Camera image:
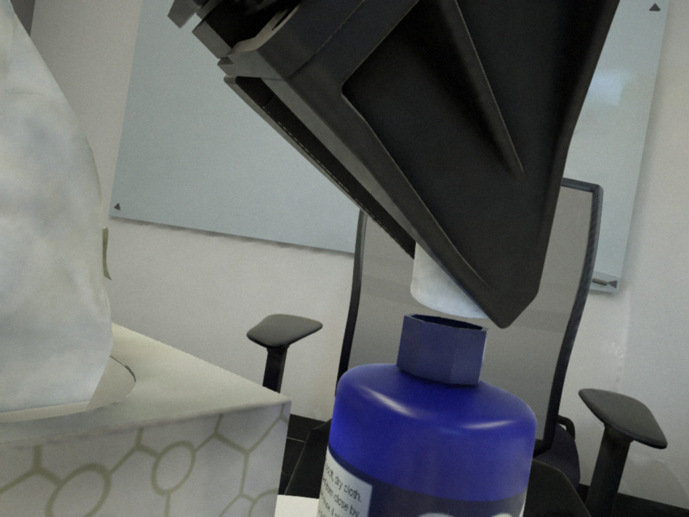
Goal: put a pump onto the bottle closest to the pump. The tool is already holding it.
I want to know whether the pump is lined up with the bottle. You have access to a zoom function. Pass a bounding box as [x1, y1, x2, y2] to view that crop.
[420, 180, 620, 380]
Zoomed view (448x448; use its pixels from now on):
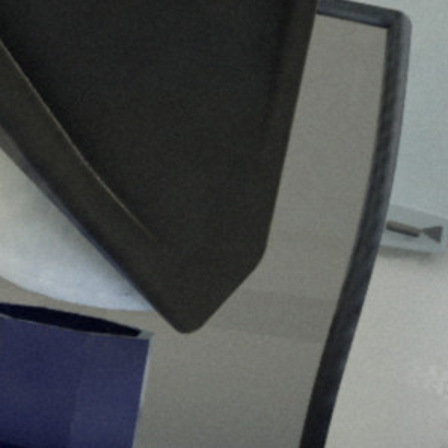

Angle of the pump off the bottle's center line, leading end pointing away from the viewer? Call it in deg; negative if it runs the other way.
18

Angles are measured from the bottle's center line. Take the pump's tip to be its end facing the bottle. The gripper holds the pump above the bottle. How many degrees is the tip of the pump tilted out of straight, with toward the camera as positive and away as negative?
-18°

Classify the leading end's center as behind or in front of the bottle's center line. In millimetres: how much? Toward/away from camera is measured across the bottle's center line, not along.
behind, 1.8 mm

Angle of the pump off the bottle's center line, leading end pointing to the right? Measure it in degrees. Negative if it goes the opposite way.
2

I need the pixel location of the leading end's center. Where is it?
[99, 261]

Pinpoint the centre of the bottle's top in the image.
[60, 318]

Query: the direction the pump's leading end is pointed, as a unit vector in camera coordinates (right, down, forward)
[-0.05, 0.95, 0.31]

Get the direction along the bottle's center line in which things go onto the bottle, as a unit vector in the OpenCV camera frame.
[-0.16, 0.99, 0.02]

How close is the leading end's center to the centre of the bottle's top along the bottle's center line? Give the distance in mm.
7.1 mm

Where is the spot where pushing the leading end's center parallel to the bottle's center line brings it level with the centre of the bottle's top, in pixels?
[89, 322]

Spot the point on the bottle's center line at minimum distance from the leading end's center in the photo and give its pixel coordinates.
[70, 256]
